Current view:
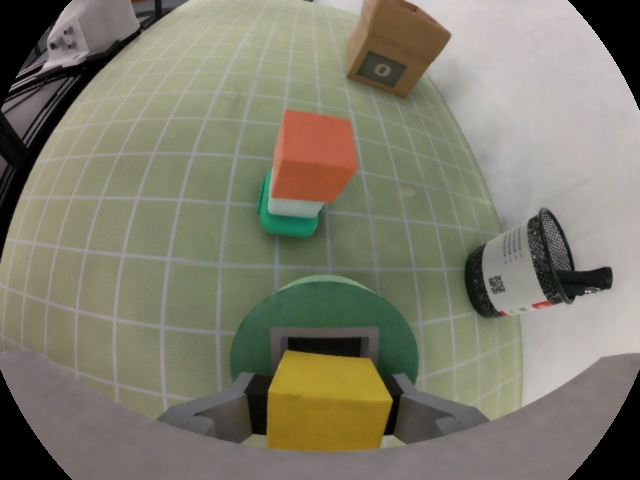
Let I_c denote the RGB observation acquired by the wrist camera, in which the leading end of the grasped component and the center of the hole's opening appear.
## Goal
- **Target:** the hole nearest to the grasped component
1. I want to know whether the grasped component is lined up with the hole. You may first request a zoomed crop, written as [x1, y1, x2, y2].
[220, 290, 410, 480]
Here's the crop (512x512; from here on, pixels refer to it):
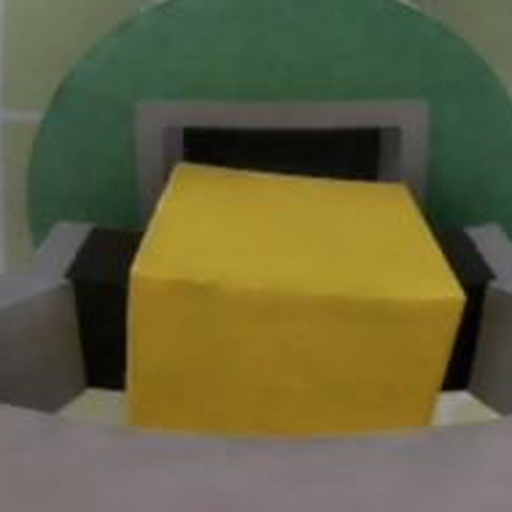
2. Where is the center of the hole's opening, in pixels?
(281, 236)
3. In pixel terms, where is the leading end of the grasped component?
(278, 272)
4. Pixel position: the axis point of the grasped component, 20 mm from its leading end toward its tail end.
(276, 348)
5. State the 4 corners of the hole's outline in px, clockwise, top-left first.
(161, 124), (403, 125), (389, 324), (170, 322)
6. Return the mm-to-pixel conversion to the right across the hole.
6.7
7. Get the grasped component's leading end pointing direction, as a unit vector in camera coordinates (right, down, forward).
[0.02, 0.10, 1.00]
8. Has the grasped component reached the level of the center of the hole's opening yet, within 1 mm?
Yes
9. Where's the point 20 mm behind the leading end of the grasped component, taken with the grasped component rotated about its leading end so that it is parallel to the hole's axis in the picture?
(277, 349)
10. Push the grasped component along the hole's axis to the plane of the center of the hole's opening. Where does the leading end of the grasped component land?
(278, 270)
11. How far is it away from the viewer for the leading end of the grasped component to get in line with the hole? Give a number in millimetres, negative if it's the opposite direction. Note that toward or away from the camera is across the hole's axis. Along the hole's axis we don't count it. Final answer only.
-6.4
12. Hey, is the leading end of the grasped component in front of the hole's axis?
No
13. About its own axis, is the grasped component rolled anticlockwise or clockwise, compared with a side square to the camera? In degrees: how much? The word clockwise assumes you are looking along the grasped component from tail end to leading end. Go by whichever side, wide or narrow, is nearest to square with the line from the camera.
Clockwise, 5.9°
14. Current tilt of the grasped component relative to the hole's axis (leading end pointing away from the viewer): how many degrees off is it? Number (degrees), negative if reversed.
0.4
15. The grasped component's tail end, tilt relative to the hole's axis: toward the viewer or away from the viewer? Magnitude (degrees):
Toward, 0.4°
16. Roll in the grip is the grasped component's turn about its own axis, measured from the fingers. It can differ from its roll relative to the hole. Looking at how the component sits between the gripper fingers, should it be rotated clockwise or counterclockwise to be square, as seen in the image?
Counterclockwise
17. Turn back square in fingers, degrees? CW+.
-5.9°
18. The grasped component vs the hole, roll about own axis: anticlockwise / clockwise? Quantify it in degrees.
Clockwise, 6.3°
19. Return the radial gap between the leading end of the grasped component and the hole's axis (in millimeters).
6.4 mm
